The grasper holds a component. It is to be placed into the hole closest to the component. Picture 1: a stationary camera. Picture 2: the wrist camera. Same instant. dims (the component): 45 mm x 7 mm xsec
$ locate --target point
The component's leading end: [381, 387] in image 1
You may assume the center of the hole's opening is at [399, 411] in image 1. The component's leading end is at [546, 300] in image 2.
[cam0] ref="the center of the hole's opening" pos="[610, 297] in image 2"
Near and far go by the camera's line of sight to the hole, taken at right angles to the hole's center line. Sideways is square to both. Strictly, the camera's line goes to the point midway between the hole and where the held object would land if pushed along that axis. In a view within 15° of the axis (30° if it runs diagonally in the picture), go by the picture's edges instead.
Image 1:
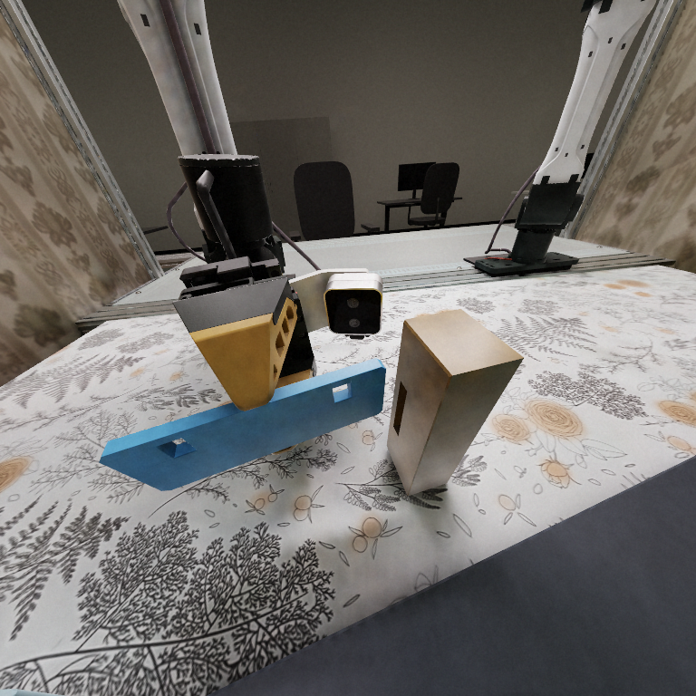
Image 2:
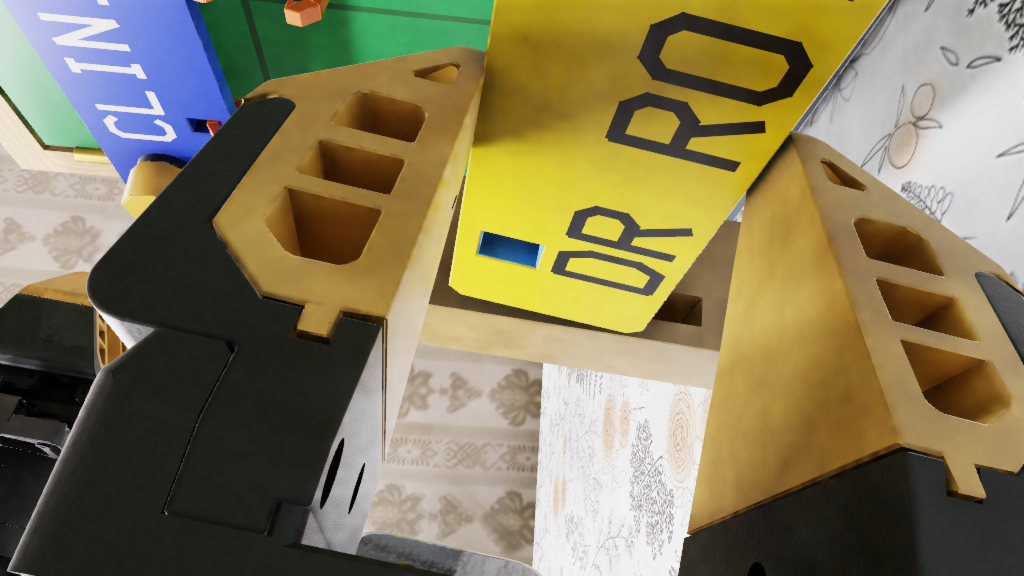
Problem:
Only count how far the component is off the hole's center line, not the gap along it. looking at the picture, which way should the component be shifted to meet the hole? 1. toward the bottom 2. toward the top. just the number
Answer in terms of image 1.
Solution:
1
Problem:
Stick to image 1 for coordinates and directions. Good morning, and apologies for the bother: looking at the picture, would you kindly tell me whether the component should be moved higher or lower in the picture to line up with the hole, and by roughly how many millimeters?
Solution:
Lower, by 15.5 mm
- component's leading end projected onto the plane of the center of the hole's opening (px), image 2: [541, 314]
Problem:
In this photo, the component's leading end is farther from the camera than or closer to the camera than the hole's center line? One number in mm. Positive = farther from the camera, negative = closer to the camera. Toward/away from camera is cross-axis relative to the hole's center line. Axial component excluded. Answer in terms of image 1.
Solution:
-9.4
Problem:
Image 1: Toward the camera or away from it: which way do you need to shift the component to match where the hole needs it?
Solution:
Away
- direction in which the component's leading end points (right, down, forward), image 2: [-0.15, 0.45, 0.88]
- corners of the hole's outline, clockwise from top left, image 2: [520, 267], [702, 297], [701, 327], [516, 297]
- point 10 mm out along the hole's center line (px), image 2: [620, 281]
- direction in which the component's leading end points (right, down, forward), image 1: [0.94, -0.28, 0.21]
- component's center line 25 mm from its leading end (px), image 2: [569, 247]
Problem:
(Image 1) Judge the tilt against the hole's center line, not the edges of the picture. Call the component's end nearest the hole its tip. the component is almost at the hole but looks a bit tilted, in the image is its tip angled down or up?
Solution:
its tip is angled up.
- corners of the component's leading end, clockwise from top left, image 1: [380, 357], [386, 367], [382, 411], [377, 402]
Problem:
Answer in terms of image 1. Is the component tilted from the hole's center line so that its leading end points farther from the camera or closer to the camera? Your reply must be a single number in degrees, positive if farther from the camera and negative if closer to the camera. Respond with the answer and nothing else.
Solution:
+1
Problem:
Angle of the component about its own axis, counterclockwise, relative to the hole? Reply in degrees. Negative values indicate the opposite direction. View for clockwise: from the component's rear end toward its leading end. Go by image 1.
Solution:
-4
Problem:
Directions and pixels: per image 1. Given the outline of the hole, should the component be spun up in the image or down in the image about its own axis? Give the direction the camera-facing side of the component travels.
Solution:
up
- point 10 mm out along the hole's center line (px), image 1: [383, 415]
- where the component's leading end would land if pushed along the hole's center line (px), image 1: [396, 383]
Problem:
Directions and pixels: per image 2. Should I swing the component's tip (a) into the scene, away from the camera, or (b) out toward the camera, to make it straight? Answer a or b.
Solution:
a
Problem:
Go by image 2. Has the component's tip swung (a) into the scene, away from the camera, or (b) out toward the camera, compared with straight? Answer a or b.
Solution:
b
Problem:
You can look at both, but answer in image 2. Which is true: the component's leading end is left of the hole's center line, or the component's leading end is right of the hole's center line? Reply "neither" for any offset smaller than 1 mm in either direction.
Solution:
left
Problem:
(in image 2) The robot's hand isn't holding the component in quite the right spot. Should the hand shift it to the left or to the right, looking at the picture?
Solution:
It should shift it to the right.
